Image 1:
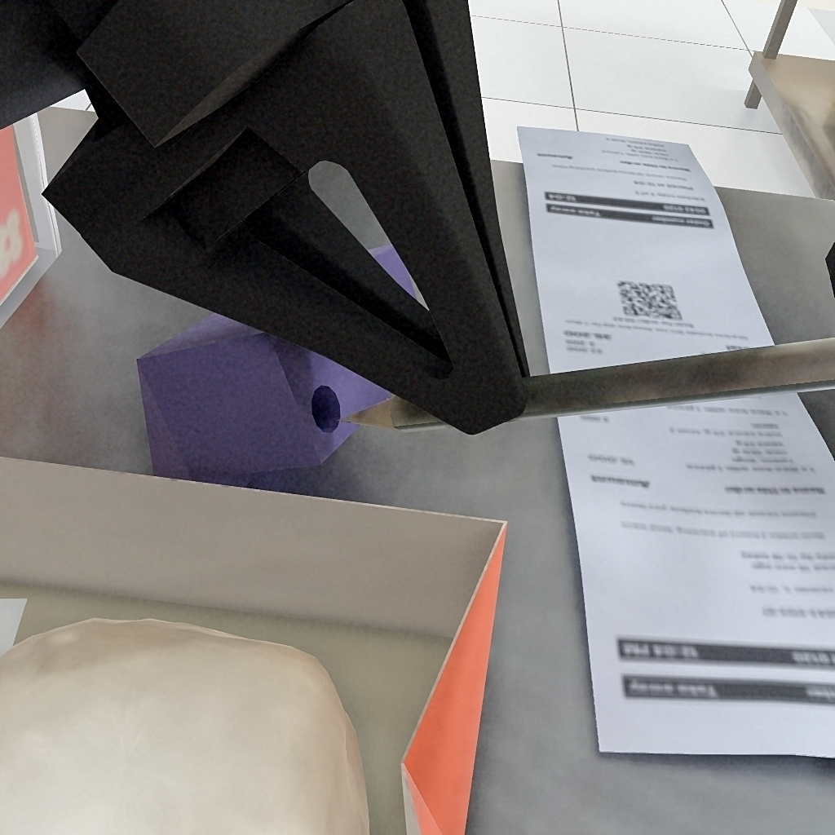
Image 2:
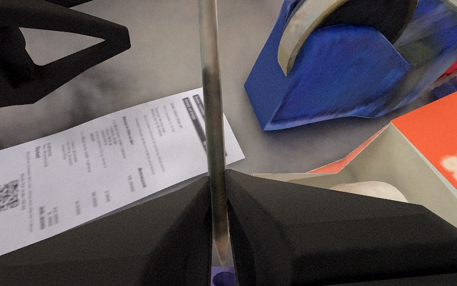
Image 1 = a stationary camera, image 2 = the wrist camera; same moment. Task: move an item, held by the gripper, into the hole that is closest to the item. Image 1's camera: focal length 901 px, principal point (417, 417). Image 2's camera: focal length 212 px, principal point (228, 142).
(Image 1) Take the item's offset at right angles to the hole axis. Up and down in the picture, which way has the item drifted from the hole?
Down

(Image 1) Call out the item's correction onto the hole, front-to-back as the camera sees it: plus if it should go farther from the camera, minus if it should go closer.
-1.9 mm
